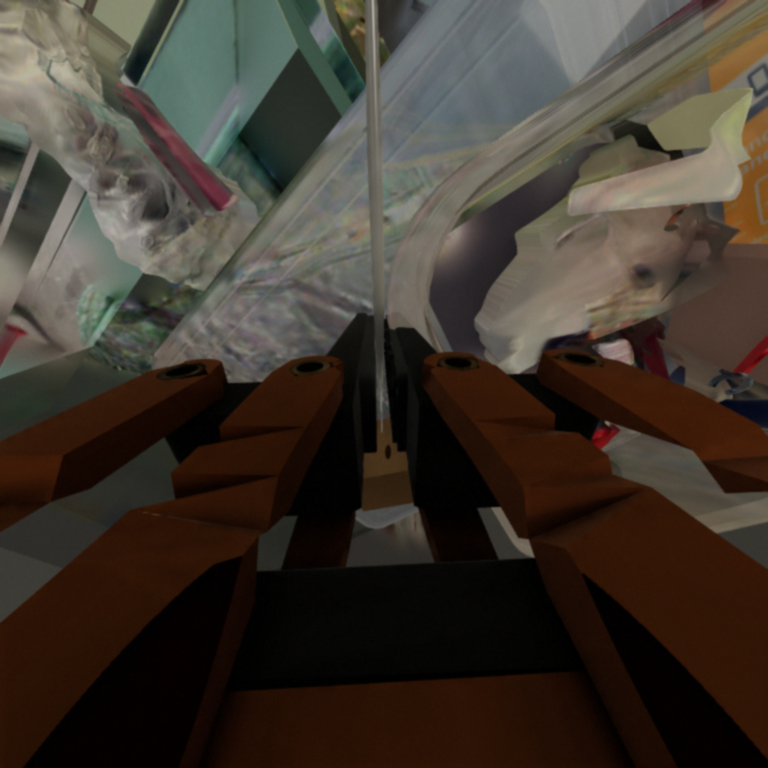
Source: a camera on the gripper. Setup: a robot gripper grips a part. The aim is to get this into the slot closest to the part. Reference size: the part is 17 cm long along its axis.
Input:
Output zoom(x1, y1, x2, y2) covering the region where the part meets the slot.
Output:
zoom(340, 390, 440, 490)
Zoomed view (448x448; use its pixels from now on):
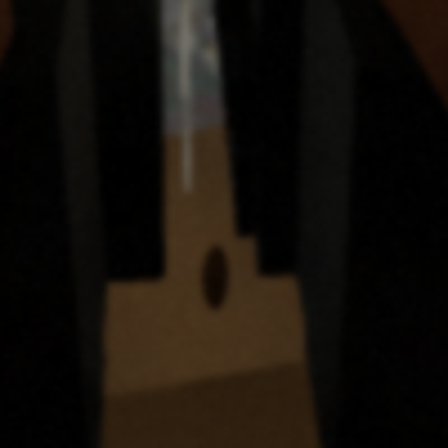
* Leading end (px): (188, 194)
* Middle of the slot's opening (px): (215, 276)
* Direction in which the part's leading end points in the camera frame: [0.01, 0.82, 0.57]
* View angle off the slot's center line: 33.3°
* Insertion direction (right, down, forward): [0.22, 0.71, 0.67]
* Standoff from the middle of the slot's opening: 15 mm
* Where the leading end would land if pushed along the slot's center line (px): (213, 261)
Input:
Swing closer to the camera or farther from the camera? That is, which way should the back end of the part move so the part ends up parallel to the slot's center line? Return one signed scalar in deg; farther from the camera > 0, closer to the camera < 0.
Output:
-4.1
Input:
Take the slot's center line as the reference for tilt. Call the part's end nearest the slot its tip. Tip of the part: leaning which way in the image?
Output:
Left
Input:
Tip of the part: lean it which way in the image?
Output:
Right
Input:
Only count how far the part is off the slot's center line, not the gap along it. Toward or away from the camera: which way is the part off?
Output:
Away from the camera
